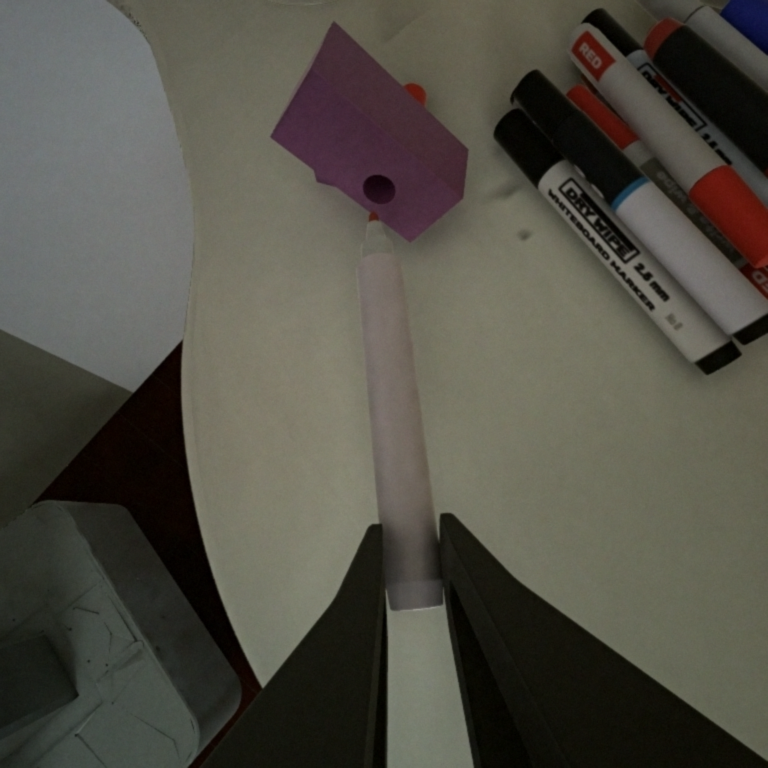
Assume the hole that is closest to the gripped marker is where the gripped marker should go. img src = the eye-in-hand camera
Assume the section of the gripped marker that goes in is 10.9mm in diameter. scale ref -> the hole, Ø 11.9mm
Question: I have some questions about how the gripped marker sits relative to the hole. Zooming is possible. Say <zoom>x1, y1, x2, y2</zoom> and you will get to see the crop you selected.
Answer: <zoom>290, 140, 470, 320</zoom>
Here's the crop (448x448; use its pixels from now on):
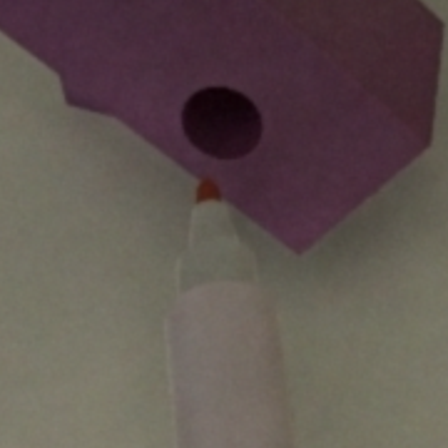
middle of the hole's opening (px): (221, 124)
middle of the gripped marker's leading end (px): (206, 179)
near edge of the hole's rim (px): (231, 88)
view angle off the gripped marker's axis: 46 degrees
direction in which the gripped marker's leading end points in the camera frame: [-0.09, -0.91, 0.39]
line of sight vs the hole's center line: 37 degrees
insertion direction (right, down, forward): [0.16, -0.85, 0.50]
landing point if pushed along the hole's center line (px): (221, 119)
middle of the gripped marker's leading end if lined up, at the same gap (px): (206, 183)
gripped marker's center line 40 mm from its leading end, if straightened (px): (149, 398)
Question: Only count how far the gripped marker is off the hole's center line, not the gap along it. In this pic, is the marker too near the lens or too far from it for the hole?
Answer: Too near
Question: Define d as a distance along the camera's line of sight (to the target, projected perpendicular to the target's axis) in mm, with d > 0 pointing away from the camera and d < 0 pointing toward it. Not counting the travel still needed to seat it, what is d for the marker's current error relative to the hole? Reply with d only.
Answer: -0.7
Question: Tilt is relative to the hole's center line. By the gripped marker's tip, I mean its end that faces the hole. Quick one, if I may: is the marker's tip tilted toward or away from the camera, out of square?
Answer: Toward
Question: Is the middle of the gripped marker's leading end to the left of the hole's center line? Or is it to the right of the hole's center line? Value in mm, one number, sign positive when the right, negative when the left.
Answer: -0.2
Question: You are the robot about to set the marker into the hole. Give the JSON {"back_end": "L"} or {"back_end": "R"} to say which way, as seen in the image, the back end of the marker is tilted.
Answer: {"back_end": "R"}
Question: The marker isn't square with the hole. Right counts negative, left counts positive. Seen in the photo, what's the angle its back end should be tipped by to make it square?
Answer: 16°
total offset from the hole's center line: 0.7 mm
